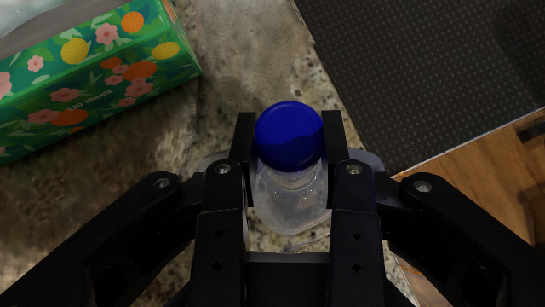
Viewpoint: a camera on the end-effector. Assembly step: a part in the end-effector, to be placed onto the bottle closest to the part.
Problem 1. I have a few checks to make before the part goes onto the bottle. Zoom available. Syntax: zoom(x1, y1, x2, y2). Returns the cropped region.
zoom(240, 100, 370, 230)
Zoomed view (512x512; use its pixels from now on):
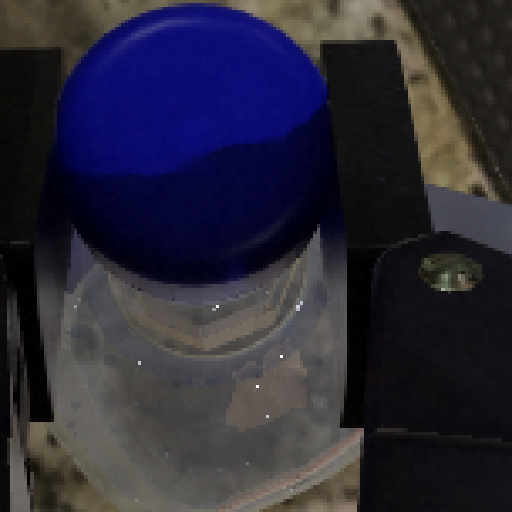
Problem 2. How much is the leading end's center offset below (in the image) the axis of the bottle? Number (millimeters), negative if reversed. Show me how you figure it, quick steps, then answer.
Leading end at (196, 176), bottle at (202, 237)
Gap along the axis ≈ 7.5 mm
Pushed straight on, it lands at (198, 189)
Its miss has a component of 47.5 px up in the image
Scale that way ≈ 8.36 px/mm
Offset = 47.5 / 8.36 = 5.7 mm
Answer: -5.7
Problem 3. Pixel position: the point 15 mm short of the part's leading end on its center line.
(194, 147)
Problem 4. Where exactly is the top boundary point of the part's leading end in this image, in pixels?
(195, 52)
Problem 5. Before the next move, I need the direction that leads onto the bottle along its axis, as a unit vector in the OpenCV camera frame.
[0.09, 0.18, 0.98]
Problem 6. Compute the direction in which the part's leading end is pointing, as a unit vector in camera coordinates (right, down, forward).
[0.06, 0.18, 0.98]
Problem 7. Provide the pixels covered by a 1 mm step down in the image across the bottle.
8.4
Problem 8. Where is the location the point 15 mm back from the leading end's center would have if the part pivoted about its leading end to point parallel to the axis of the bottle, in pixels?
(190, 147)
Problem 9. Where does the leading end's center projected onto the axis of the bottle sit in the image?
(200, 226)
